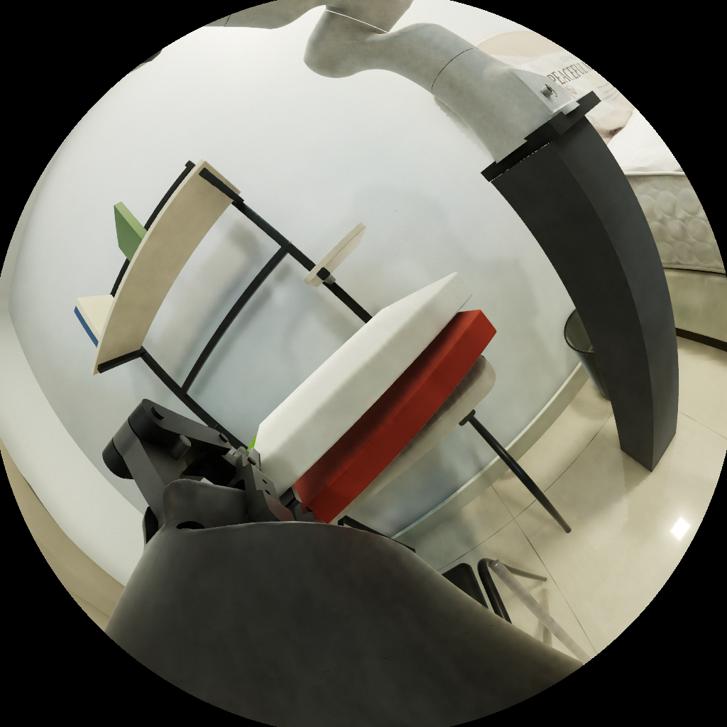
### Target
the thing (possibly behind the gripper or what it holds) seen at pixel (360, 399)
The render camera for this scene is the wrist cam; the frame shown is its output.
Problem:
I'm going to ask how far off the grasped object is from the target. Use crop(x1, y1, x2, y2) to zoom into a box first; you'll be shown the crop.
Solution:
crop(180, 200, 570, 590)
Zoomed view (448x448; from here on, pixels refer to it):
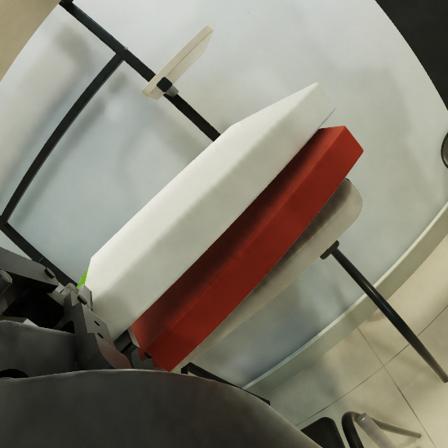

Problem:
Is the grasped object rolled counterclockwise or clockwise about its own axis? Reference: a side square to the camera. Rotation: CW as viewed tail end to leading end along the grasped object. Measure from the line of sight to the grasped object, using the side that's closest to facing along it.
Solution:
counterclockwise

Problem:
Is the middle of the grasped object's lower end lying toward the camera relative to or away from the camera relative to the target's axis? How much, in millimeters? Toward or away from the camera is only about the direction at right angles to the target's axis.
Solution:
Unclear from this view: probably between 2 mm toward and 9 mm away. A closer look or another angle would help.

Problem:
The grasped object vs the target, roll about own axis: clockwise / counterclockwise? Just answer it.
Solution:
counterclockwise

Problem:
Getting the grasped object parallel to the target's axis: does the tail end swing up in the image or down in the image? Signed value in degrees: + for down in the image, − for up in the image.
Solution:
6

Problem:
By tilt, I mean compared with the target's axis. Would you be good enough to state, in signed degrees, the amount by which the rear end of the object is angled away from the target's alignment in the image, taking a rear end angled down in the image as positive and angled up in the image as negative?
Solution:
-6°

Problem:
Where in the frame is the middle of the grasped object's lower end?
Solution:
[201, 208]

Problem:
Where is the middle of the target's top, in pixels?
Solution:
[206, 228]

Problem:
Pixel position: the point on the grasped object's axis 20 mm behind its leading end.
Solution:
[183, 188]

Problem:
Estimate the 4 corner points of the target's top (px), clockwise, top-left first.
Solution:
[259, 136], [345, 123], [117, 377], [128, 284]

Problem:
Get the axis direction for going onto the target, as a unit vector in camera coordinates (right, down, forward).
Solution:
[0.72, 0.66, 0.22]

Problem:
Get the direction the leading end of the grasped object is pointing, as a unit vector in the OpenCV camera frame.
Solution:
[0.64, 0.74, 0.21]

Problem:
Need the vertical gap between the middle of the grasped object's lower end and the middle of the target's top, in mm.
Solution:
14 mm

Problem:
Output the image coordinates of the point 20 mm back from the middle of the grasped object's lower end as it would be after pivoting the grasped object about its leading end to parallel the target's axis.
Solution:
[181, 190]

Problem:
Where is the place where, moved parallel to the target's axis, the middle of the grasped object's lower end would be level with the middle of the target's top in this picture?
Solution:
[214, 219]
